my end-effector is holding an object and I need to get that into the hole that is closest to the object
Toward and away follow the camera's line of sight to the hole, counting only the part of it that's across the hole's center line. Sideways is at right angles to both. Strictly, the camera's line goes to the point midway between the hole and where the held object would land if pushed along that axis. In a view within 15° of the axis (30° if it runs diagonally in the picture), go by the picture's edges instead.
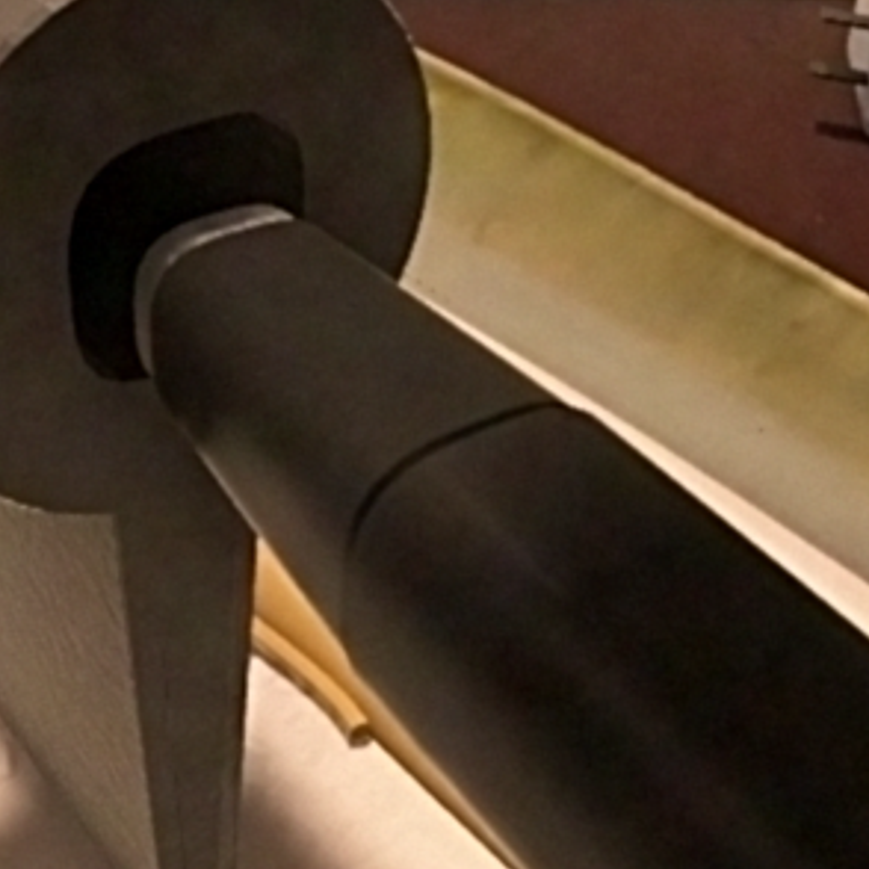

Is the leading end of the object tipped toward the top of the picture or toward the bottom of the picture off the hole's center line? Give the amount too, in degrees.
Up, 3 degrees
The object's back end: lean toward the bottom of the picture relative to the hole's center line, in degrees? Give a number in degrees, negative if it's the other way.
3
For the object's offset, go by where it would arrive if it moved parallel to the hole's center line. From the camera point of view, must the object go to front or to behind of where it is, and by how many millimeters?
To front, 1 mm
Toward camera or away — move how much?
1 mm toward the camera.
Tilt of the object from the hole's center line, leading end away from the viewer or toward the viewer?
Away
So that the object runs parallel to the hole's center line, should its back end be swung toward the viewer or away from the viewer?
Away
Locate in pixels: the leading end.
(214, 290)
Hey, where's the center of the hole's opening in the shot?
(191, 249)
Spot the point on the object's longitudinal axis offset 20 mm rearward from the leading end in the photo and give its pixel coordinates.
(408, 479)
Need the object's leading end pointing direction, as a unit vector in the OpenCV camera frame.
[-0.51, -0.49, 0.71]
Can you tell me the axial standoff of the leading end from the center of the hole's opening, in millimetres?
2 mm
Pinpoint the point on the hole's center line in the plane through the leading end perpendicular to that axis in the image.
(213, 266)
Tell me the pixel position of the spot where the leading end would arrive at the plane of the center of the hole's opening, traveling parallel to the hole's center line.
(192, 272)
